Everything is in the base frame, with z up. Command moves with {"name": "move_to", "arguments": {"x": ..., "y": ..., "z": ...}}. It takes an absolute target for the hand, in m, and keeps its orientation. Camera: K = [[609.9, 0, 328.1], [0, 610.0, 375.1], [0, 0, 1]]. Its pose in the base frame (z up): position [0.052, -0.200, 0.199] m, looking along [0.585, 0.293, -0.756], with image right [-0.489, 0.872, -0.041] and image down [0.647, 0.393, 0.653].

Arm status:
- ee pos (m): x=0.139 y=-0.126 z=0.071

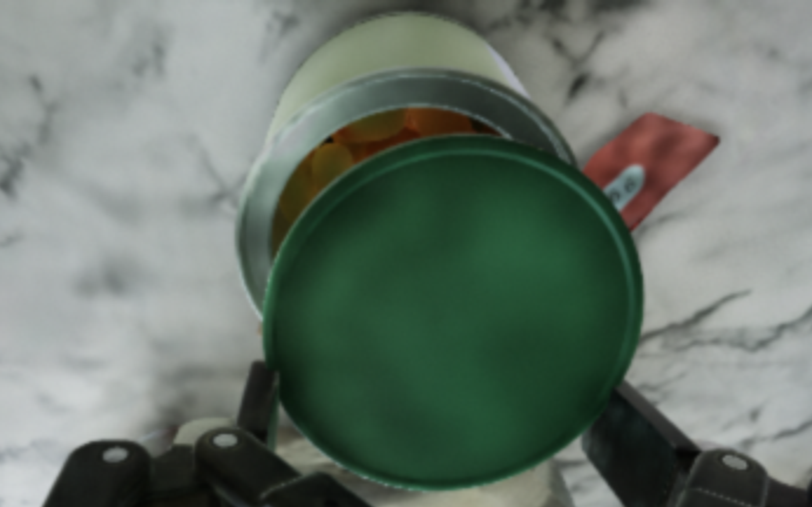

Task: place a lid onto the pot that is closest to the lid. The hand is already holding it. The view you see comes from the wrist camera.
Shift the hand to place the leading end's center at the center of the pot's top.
{"name": "move_to", "arguments": {"x": 0.134, "y": -0.141, "z": 0.056}}
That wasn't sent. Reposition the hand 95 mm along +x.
{"name": "move_to", "arguments": {"x": 0.234, "y": -0.126, "z": 0.071}}
